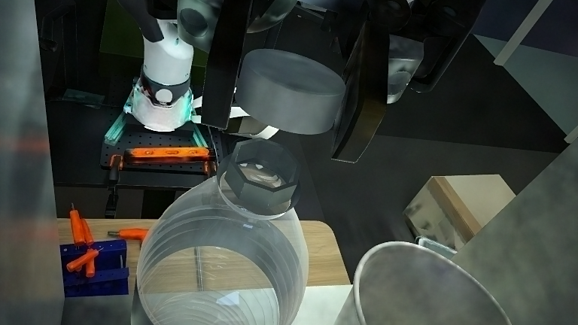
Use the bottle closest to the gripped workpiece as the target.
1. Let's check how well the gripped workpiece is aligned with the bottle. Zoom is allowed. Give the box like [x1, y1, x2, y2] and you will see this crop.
[140, 30, 350, 240]
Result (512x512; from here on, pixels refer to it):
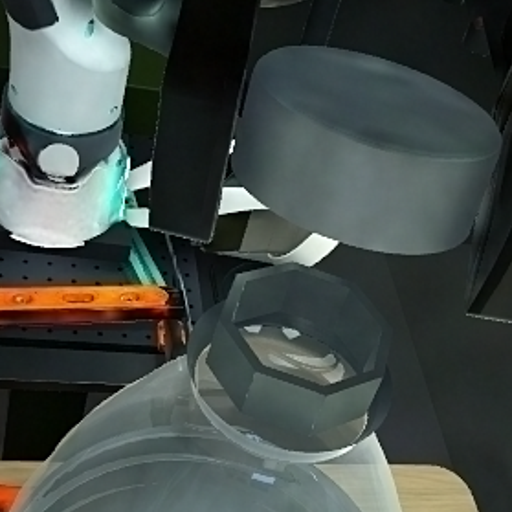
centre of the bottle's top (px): (309, 324)
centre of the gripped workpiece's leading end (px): (352, 190)
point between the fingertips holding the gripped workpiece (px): (356, 221)
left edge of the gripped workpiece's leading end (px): (234, 150)
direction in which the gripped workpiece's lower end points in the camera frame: [-0.29, 0.81, 0.51]
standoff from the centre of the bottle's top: 19.7 mm
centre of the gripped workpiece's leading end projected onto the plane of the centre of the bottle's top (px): (305, 312)
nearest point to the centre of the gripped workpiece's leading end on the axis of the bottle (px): (357, 202)
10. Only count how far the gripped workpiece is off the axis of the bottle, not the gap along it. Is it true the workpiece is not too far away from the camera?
No
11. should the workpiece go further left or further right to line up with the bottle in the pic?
further right
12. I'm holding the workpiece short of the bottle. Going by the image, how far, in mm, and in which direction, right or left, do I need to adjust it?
1.0 mm, right
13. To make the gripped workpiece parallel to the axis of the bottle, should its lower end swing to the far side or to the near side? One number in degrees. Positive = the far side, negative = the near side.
+11.4
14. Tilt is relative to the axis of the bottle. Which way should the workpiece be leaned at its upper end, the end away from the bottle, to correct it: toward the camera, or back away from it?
Toward the camera
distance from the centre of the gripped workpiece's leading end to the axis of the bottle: 2.0 mm
